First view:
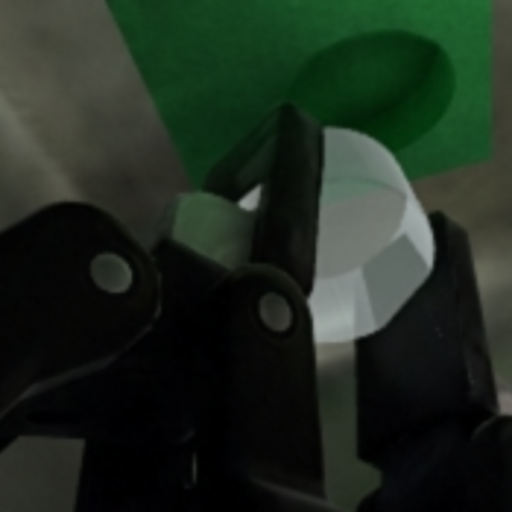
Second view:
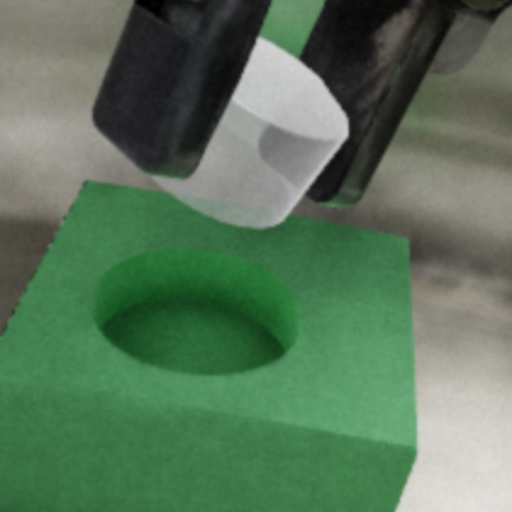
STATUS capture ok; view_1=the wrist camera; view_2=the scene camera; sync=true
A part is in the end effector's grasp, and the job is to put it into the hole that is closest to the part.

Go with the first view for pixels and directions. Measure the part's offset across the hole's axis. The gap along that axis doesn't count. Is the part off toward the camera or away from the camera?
away from the camera
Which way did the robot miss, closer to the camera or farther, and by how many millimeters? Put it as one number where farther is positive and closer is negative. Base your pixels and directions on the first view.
+1 mm
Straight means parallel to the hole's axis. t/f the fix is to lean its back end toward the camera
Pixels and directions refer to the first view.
false
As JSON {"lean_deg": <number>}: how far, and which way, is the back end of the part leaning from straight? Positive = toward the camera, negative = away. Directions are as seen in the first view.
{"lean_deg": 22}
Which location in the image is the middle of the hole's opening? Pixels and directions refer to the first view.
(368, 101)
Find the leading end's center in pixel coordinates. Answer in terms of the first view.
(322, 206)
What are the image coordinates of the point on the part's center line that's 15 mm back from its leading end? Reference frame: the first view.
(337, 255)
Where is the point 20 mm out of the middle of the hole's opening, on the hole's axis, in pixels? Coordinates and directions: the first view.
(398, 184)
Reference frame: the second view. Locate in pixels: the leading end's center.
(210, 163)
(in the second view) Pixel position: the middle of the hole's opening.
(197, 306)
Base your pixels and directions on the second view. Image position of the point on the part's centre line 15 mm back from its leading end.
(259, 91)
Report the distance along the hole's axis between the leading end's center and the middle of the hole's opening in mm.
19 mm
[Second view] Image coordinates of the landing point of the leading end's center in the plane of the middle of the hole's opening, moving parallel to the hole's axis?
(196, 260)
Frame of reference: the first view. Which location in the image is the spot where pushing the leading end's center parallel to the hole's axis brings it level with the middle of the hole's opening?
(300, 128)
